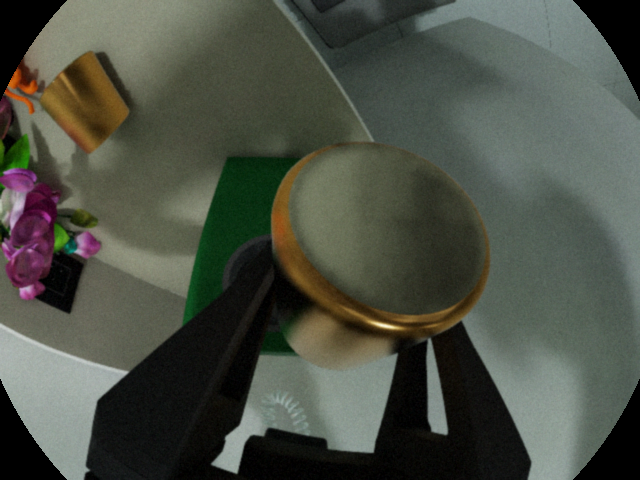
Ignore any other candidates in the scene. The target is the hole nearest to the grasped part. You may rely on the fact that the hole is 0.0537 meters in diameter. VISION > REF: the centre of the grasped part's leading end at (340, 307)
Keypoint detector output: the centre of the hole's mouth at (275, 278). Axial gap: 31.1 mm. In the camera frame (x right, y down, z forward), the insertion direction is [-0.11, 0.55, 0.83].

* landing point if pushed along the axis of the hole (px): (329, 324)
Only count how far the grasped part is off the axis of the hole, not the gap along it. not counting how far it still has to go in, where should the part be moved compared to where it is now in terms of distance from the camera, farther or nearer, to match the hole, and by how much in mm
farther, 22 mm
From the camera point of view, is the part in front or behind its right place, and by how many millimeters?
In front, 22 mm
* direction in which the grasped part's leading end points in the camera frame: [-0.10, 0.54, 0.84]
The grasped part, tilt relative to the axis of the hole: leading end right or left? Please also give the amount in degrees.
right, 0.7°
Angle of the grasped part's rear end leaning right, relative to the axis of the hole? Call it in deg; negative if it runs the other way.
-0.7
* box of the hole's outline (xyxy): [228, 238, 322, 325]
